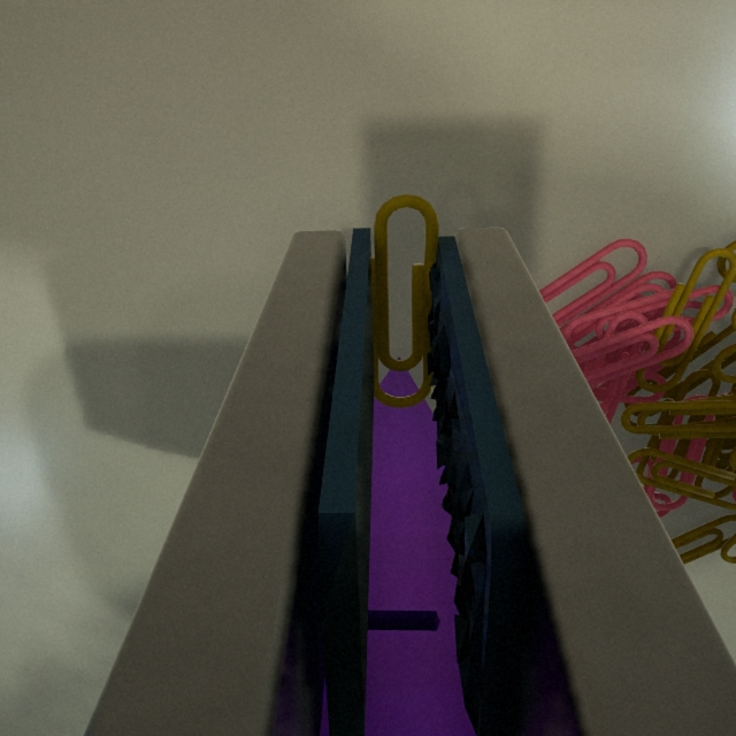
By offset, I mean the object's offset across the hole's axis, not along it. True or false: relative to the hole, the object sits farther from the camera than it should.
True

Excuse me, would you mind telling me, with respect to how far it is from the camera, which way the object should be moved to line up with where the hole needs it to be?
Nearer the camera

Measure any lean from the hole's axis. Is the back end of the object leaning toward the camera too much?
Yes

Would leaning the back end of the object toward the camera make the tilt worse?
Yes
